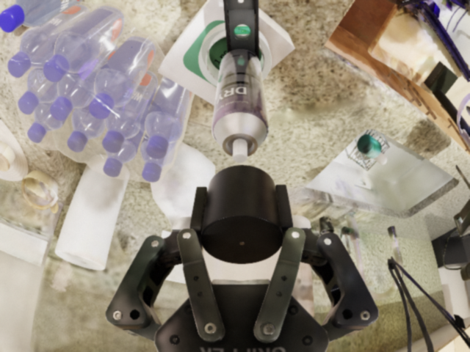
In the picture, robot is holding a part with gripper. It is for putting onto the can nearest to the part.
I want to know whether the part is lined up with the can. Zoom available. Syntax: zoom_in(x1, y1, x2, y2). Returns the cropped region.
zoom_in(150, 130, 290, 270)
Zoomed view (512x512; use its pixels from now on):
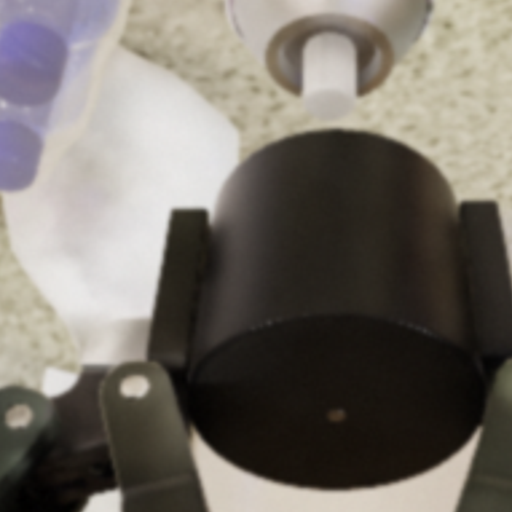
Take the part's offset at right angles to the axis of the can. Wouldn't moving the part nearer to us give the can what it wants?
Yes
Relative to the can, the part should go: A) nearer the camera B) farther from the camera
A
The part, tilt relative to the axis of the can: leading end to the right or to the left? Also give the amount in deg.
0°
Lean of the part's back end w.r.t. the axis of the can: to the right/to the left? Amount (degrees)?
0°
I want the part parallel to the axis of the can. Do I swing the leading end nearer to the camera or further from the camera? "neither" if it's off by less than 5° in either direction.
Nearer
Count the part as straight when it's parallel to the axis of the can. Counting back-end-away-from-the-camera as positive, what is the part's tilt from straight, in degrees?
-15 degrees
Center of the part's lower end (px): (336, 229)
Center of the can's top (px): (329, 106)
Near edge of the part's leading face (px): (337, 128)
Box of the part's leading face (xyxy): [212, 128, 459, 312]
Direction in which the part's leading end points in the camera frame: [0.02, -0.62, 0.79]
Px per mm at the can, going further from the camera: 2.9
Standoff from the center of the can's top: 2.81 cm
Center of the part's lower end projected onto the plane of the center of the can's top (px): (336, 123)
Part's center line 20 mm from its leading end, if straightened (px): (335, 315)
